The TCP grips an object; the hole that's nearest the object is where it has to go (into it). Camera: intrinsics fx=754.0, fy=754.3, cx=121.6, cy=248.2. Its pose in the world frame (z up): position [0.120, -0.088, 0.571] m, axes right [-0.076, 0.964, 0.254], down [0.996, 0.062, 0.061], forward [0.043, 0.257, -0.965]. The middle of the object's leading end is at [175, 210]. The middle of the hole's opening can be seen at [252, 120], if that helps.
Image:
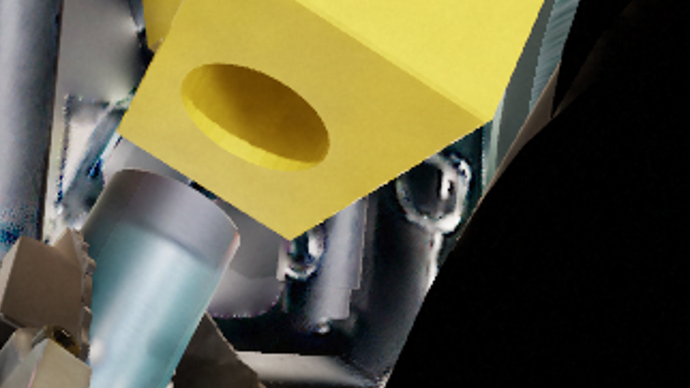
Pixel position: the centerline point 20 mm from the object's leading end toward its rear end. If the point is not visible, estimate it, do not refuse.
[129, 292]
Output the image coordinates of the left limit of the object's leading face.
[111, 175]
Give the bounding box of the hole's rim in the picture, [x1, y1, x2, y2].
[181, 63, 329, 170]
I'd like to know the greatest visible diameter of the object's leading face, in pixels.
145
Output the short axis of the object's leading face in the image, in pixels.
53
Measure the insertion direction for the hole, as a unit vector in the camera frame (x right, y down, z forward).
[0.48, -0.82, 0.31]
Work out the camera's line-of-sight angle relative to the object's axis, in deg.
69
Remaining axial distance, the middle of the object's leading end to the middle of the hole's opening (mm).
27 mm
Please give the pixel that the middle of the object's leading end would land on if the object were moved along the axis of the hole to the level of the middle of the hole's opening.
[233, 109]
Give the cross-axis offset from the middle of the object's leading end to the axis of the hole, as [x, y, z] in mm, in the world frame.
[2.1, 4.2, 1.4]
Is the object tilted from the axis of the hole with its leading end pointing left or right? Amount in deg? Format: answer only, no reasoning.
1° left
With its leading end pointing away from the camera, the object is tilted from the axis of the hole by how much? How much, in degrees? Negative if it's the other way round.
-1
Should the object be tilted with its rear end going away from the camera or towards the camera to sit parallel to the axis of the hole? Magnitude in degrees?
1° towards
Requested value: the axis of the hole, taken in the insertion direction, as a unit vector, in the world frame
[-0.84, 0.50, -0.23]
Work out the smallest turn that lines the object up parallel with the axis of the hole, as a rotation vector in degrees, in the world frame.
[0, -1, -1]
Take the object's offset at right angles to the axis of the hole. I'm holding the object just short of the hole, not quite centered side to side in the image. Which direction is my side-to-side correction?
Rightward.
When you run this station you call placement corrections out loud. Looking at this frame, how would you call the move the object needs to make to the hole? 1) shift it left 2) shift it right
2
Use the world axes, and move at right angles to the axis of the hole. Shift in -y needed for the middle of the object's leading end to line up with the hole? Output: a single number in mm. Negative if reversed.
-4
